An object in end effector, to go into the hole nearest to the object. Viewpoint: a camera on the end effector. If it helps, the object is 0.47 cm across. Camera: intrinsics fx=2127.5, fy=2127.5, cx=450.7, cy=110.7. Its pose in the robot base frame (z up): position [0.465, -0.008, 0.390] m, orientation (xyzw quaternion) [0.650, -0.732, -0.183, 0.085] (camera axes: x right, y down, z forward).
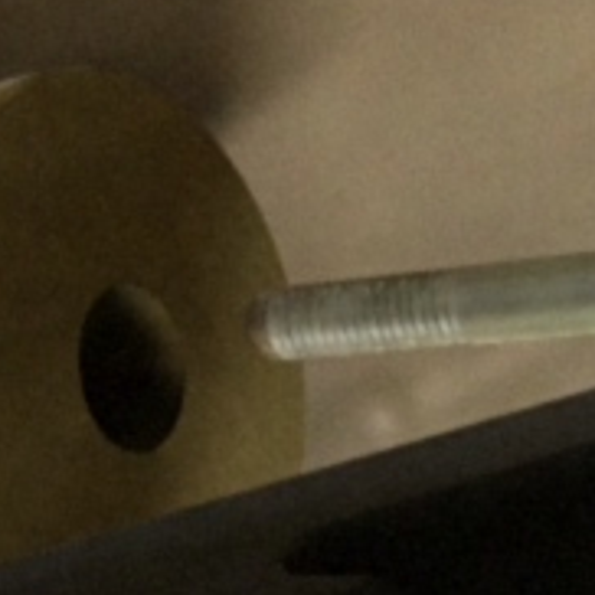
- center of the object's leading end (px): [251, 326]
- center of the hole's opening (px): [133, 368]
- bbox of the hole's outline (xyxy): [78, 285, 185, 452]
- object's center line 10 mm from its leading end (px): [386, 312]
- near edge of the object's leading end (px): [232, 329]
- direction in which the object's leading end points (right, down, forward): [-0.86, 0.13, 0.49]
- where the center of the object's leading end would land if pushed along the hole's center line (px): [202, 334]
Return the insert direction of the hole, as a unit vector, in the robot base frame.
[-0.22, 0.94, -0.27]
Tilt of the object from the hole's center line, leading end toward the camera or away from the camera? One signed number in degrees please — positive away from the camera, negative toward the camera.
0
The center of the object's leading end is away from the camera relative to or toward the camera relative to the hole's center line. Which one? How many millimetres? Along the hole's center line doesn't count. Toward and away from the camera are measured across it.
7.4 mm away
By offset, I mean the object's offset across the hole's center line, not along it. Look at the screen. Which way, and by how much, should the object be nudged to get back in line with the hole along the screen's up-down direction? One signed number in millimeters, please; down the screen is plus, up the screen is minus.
+1.4 mm
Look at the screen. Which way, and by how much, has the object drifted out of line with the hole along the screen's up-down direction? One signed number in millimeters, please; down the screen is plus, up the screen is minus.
-1.4 mm
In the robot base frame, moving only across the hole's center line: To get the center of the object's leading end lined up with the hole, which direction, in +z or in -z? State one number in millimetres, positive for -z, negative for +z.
-7.0
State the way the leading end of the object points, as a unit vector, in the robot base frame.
[-0.18, 0.94, -0.30]
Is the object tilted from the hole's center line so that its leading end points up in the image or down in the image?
up
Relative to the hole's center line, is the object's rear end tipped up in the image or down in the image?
down
